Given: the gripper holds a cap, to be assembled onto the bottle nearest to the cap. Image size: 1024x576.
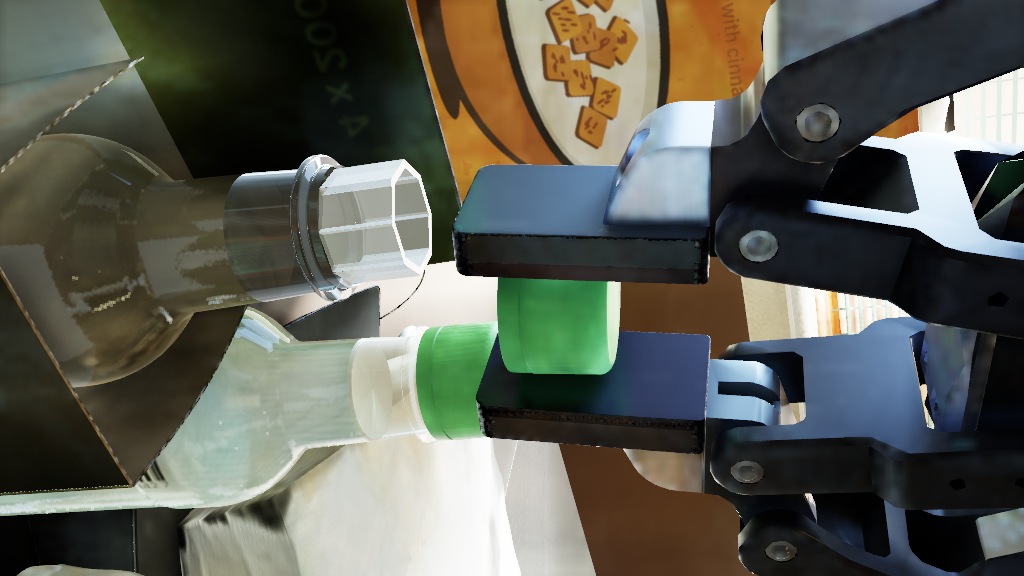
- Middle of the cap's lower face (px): (512,295)
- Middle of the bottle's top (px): (413,217)
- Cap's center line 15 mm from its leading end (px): (602,297)
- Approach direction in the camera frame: [-0.96, 0.11, 0.26]
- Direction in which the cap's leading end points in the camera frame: [-0.98, -0.02, 0.20]
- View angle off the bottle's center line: 70°
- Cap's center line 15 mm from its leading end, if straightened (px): (600,285)
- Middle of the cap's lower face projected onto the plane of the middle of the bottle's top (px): (415,306)

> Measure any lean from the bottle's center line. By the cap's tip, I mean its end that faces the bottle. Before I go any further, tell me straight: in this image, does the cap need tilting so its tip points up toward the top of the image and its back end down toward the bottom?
No

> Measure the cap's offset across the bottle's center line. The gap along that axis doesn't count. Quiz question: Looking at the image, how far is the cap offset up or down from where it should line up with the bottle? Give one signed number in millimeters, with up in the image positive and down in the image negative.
-15.4 mm

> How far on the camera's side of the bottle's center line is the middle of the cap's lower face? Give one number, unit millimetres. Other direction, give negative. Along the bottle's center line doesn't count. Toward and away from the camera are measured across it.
4.3

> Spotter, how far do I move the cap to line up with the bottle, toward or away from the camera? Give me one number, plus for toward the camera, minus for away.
-4.3 mm

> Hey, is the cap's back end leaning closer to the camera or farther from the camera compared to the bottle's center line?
Farther

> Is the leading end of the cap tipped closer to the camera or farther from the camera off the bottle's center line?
Closer
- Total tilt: 8°
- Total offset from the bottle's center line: 15.9 mm
